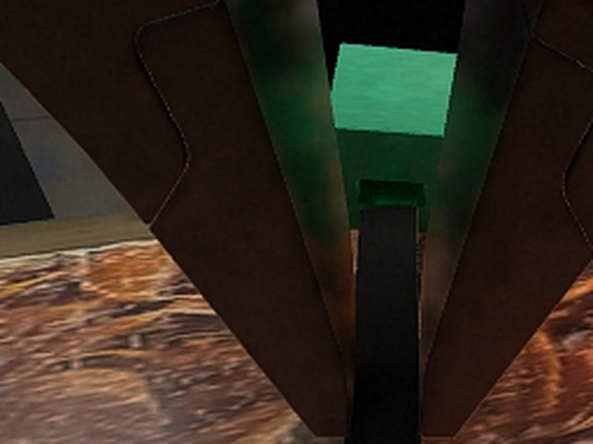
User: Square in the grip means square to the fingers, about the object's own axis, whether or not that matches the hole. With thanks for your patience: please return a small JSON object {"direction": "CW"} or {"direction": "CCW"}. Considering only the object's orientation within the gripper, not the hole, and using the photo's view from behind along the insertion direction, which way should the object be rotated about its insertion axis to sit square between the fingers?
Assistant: {"direction": "CW"}
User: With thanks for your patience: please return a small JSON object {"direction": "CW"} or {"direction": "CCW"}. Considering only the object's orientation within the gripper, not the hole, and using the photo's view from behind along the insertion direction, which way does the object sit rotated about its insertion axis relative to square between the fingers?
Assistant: {"direction": "CCW"}
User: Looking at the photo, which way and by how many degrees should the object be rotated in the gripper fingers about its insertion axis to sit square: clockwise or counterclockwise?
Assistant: clockwise, 9°
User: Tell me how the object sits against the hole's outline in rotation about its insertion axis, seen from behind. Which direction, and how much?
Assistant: Counterclockwise, 9 degrees
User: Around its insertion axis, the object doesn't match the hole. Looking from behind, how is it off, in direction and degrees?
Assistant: Counter-clockwise by 9°
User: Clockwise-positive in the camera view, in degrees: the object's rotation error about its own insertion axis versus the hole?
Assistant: -9°
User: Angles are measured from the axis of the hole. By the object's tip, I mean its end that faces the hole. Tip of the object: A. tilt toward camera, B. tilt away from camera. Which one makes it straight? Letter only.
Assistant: B
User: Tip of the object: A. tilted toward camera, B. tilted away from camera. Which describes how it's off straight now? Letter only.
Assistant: A
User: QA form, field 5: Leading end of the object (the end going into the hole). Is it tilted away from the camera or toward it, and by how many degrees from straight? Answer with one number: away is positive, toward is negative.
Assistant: -8°
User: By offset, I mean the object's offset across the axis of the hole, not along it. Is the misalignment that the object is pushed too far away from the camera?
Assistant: Yes
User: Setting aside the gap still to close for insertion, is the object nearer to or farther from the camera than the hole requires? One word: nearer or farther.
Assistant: farther
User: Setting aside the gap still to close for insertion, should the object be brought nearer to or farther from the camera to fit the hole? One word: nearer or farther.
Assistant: nearer
